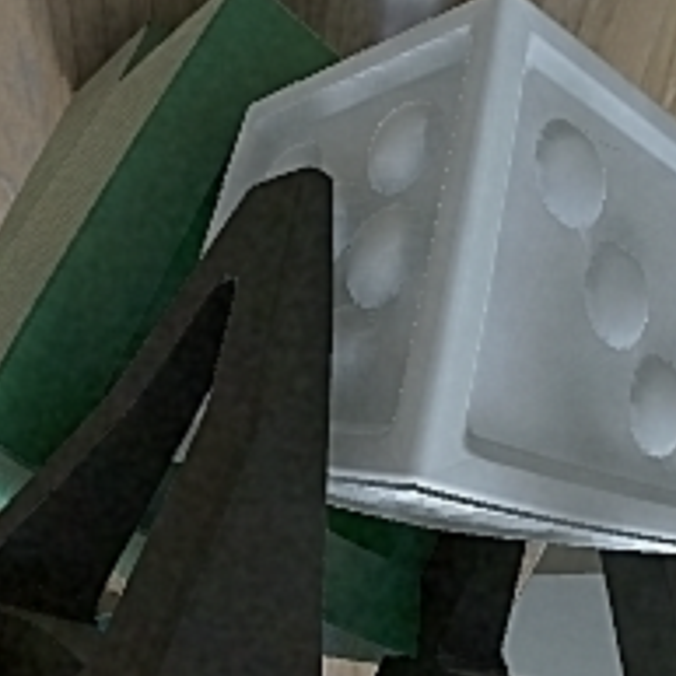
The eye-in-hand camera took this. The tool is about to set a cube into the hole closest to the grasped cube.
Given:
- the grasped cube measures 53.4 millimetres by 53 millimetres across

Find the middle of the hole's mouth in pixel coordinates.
(316, 338)

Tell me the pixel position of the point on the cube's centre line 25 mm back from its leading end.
(454, 318)

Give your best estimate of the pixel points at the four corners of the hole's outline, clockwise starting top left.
(250, 112), (470, 288), (390, 561), (100, 399)

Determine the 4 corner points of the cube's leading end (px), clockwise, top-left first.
(246, 102), (486, 235), (430, 528), (140, 449)

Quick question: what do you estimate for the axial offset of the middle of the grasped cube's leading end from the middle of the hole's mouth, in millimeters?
7 mm

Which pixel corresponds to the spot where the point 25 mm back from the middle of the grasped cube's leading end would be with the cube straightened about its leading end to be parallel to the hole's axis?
(456, 293)

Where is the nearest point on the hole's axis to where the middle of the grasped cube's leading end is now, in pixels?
(343, 330)

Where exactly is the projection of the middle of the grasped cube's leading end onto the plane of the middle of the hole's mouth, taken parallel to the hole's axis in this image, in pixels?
(314, 337)

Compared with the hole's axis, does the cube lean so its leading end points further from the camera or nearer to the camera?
further

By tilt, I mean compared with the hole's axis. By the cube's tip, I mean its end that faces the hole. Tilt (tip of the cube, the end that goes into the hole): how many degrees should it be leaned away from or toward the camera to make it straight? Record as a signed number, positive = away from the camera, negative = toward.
-4°

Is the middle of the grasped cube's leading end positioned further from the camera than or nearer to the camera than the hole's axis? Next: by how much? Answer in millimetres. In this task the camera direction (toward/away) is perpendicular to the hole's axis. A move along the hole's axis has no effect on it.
0 mm

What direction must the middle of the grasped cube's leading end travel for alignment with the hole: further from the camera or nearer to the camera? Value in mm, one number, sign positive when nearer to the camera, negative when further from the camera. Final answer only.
0

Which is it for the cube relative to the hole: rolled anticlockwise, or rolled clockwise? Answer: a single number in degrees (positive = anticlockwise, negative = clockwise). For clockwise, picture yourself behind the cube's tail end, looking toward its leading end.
13

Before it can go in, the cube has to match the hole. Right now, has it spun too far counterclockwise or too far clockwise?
counterclockwise

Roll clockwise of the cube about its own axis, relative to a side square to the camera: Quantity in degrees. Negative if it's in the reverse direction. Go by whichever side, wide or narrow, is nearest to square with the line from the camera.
23

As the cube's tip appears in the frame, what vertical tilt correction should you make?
Tip tilted down

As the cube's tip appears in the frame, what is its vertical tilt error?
Tip tilted up
